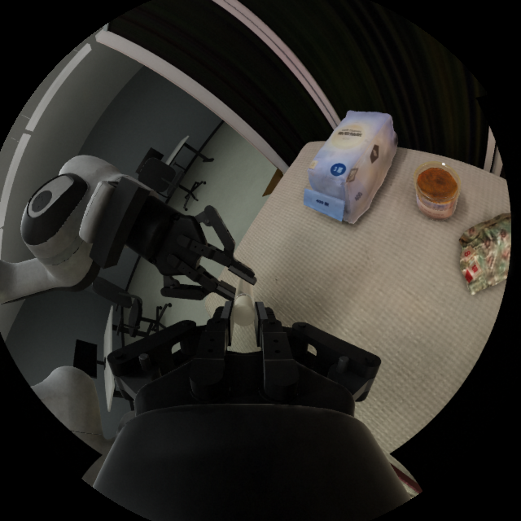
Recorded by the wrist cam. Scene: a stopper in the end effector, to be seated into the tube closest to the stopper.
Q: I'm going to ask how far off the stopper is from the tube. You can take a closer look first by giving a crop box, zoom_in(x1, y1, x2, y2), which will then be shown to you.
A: zoom_in(200, 250, 300, 350)
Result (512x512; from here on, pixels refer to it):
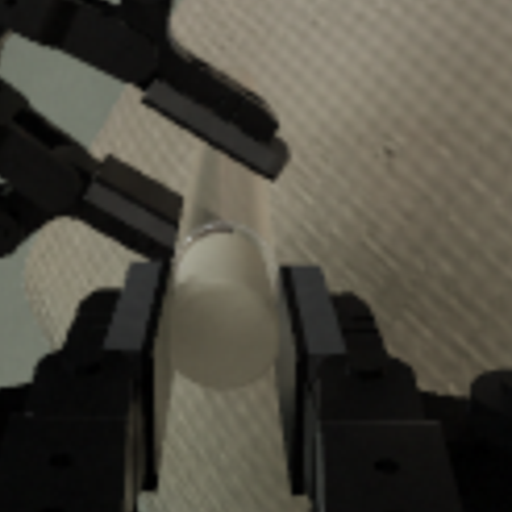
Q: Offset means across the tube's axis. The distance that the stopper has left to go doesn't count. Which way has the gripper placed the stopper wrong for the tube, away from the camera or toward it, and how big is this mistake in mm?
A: Toward the camera, 2.0 mm.
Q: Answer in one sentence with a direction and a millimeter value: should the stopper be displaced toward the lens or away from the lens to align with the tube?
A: It should be displaced 2.0 mm away from the lens.
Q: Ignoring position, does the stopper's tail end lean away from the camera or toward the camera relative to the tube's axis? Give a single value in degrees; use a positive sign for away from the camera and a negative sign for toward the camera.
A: 0.1
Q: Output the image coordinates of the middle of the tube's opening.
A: [224, 270]
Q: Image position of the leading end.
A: [223, 272]
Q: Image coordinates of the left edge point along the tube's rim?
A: [178, 268]
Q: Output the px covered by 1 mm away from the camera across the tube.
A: 4.8
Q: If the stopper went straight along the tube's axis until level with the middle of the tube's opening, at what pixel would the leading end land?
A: [223, 261]
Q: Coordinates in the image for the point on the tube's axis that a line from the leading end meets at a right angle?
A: [223, 282]
